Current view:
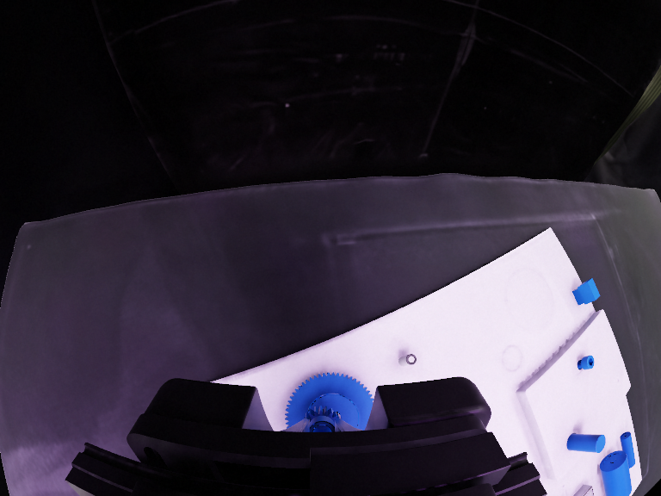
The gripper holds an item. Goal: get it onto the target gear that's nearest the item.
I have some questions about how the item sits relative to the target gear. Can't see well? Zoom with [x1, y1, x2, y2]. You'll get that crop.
[250, 330, 400, 480]
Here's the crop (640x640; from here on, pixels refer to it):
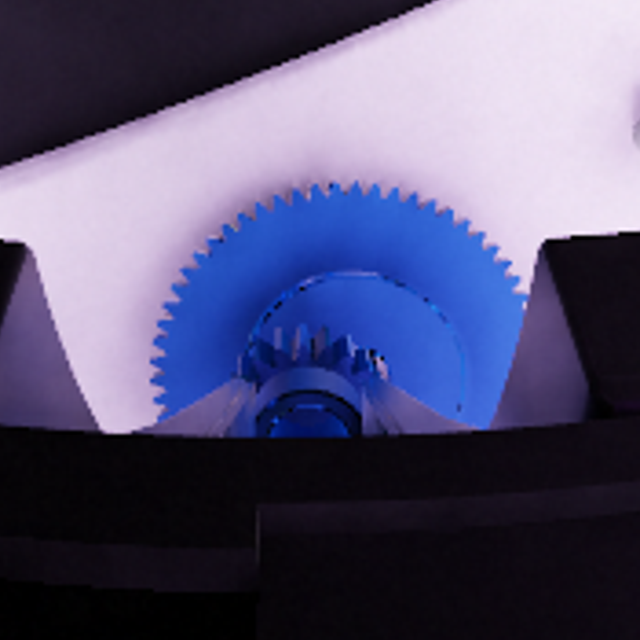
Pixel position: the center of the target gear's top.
[354, 380]
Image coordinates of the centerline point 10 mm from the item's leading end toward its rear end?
[307, 416]
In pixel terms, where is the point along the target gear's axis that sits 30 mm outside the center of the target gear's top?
[371, 412]
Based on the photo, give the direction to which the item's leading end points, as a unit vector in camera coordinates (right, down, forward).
[-0.05, 0.27, 0.96]
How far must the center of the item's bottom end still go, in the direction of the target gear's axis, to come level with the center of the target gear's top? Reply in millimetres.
Unclear from nearly end-on: probably 0 to 13 mm. A side view would settle it.
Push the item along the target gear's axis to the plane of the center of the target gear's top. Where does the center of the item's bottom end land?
[304, 387]
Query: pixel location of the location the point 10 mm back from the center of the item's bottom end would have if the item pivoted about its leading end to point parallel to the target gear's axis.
[308, 404]
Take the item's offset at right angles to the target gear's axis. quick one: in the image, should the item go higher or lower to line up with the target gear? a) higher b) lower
a
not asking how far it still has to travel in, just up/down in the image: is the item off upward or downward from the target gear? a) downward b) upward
a
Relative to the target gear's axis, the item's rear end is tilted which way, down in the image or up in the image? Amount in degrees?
10 deg down
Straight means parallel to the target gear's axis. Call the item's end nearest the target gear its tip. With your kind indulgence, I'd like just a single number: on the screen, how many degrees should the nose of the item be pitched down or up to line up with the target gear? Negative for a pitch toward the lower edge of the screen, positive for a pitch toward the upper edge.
-10°
